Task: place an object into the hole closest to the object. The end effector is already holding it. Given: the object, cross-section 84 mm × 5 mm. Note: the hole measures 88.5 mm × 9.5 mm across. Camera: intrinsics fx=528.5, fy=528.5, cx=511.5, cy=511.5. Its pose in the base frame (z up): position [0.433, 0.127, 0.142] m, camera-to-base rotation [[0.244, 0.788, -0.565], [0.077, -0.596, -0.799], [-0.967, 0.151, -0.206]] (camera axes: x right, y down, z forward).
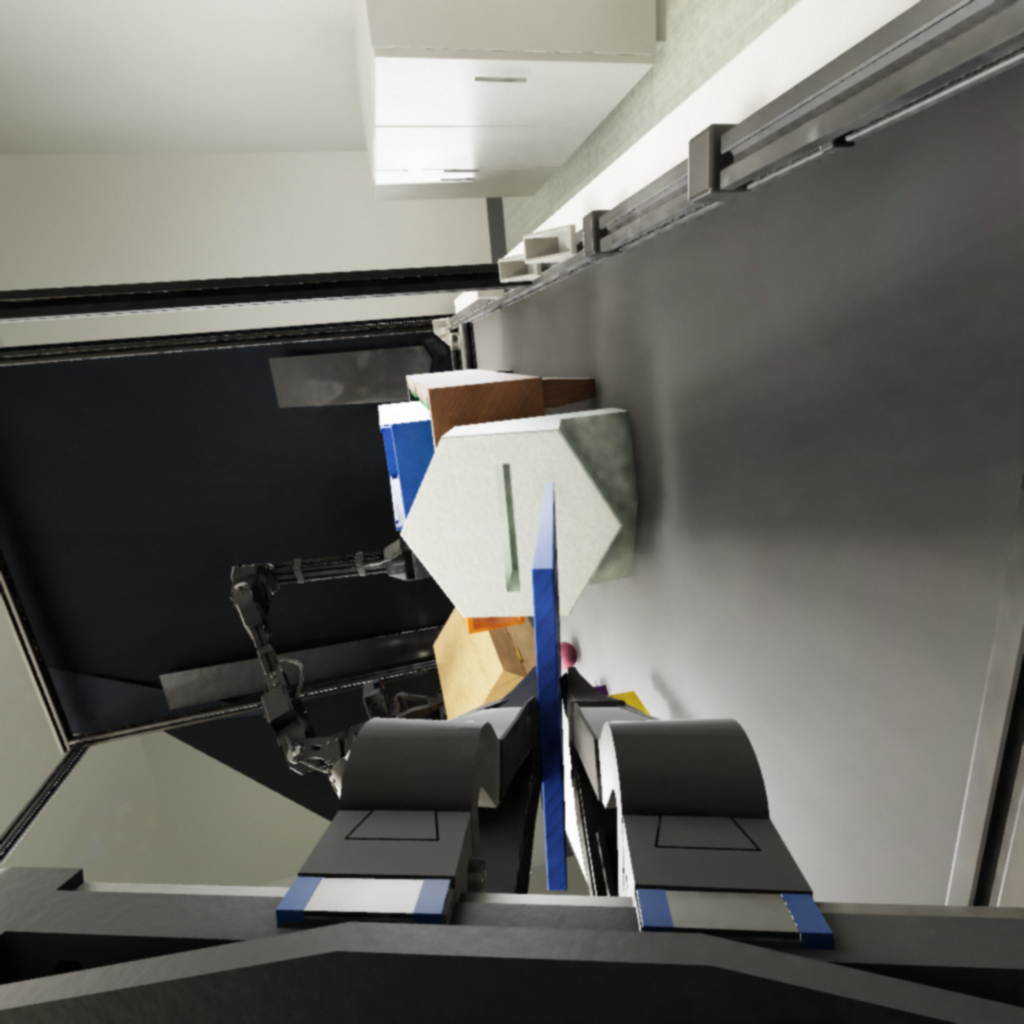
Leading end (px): [552, 551]
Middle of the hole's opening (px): [508, 530]
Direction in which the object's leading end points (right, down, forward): [0.08, -0.16, 0.98]
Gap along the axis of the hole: 25.3 mm
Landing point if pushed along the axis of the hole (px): [554, 536]
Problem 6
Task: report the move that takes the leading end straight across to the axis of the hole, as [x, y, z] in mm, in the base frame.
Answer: [-11.7, -1.4, 27.7]
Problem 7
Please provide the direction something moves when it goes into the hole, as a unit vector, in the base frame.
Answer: [-0.75, -0.56, -0.35]
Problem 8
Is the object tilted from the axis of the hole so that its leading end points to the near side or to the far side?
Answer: Far side
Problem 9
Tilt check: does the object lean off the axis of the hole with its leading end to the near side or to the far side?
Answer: Far side
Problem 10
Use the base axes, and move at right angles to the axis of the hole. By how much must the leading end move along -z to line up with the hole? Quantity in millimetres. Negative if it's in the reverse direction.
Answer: -27.7
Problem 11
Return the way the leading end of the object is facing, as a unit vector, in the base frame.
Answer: [-0.66, -0.69, -0.30]
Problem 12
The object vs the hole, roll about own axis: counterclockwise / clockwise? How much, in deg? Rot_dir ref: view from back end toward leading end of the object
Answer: 1° clockwise
